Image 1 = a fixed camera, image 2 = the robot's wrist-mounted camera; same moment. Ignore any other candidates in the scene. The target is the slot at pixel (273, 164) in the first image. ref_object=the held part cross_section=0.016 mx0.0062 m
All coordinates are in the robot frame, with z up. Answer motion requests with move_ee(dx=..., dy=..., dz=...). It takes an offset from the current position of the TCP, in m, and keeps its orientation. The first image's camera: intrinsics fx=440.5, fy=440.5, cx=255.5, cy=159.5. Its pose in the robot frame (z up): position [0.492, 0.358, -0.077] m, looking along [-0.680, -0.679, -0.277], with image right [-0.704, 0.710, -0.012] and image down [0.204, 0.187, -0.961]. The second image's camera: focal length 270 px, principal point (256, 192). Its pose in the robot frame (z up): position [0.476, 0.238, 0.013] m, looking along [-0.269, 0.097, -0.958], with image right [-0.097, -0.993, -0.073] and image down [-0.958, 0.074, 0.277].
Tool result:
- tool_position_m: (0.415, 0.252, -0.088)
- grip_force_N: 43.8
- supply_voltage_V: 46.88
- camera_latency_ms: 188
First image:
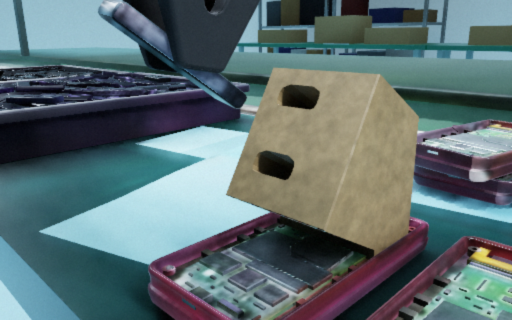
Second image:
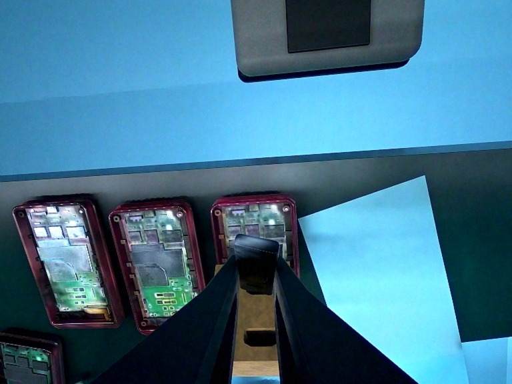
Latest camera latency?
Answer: 188 ms

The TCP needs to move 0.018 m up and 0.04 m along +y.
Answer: move_ee(dx=0.000, dy=0.040, dz=0.018)
